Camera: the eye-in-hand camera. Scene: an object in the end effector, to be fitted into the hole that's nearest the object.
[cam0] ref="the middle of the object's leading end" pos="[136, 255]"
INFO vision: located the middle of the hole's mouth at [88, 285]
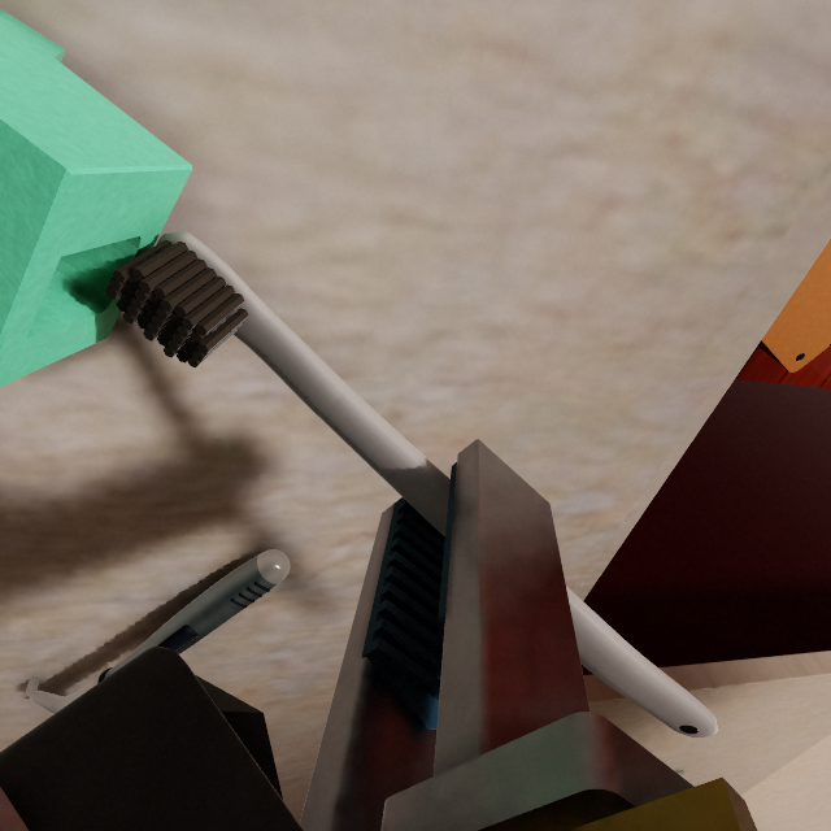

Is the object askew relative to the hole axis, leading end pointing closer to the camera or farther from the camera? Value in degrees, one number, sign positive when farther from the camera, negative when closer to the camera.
-6
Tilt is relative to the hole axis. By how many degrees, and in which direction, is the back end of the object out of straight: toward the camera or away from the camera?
6°, away from the camera
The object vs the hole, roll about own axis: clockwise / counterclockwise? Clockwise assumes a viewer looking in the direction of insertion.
counterclockwise
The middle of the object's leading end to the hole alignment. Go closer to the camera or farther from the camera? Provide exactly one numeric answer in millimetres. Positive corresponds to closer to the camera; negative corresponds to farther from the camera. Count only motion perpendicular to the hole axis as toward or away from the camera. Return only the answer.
4.3
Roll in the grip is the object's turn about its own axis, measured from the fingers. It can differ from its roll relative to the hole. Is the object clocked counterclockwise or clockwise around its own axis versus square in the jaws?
counterclockwise
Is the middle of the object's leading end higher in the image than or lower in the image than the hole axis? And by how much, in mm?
higher, 9.0 mm
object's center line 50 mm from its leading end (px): [344, 438]
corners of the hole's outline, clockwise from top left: [62, 253], [145, 235], [109, 309], [24, 342]
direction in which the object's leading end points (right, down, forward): [-0.71, -0.66, -0.23]
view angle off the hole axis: 68°
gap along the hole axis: 1.2 mm
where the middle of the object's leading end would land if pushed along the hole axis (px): [131, 251]
